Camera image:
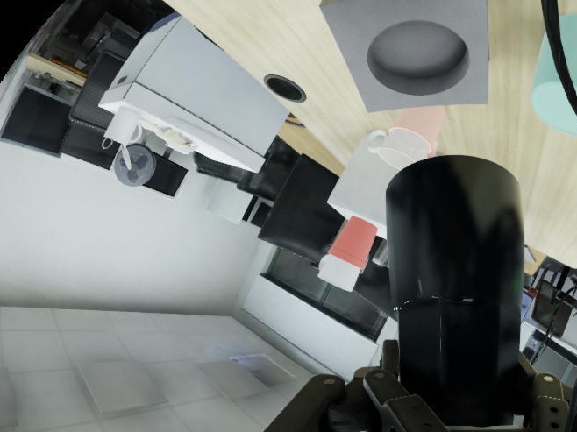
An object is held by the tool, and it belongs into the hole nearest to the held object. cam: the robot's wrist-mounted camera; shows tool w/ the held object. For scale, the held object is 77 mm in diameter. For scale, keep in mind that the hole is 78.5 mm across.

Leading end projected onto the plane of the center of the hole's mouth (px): [445, 63]
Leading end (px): [454, 198]
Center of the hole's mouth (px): [418, 60]
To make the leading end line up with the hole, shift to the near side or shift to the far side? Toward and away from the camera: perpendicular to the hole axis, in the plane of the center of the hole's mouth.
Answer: Near side
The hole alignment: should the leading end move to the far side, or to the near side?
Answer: Near side
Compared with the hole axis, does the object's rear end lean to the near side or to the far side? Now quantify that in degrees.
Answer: 3 deg to the near side
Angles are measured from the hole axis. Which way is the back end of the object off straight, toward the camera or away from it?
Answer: Toward the camera, by 3°.
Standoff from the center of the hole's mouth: 130.4 mm
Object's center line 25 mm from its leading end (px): [455, 236]
